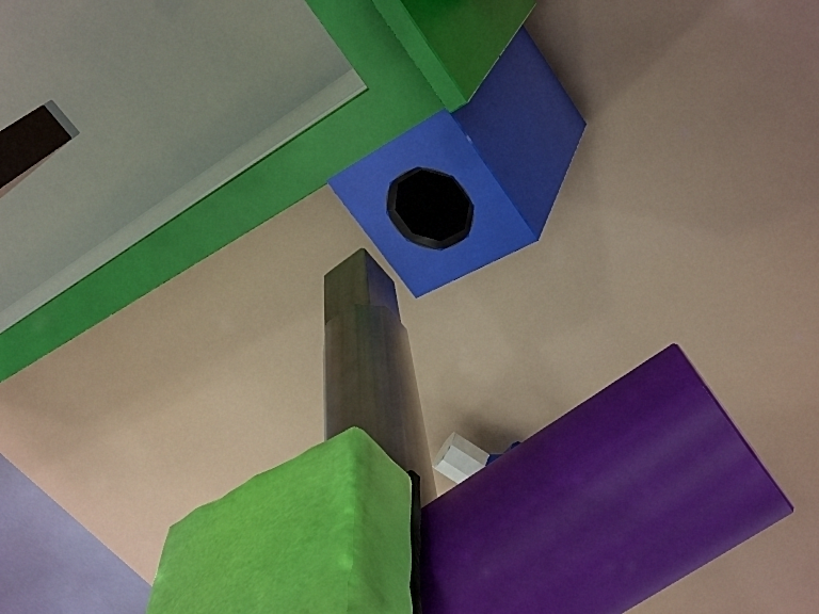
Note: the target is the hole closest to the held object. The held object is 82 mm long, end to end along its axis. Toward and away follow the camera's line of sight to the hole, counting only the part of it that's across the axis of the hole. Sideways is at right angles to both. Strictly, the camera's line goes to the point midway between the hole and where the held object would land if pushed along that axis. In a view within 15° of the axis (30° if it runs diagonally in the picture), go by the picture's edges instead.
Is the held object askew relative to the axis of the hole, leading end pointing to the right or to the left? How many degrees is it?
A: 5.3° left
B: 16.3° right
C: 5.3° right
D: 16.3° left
D
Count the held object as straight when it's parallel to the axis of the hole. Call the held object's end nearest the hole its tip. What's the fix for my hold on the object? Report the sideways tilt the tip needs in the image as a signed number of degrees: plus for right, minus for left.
16.3°
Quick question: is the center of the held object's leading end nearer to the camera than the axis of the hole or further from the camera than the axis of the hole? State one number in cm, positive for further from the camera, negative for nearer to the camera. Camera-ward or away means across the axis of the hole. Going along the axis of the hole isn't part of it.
0.27
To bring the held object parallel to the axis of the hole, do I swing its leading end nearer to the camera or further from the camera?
nearer
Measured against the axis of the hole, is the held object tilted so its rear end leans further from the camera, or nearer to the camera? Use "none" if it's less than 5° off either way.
nearer
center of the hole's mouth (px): (429, 209)
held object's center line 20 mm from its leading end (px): (364, 333)
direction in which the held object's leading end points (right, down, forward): [-0.09, -0.46, 0.88]
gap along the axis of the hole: 2.17 cm
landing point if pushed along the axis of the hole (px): (402, 206)
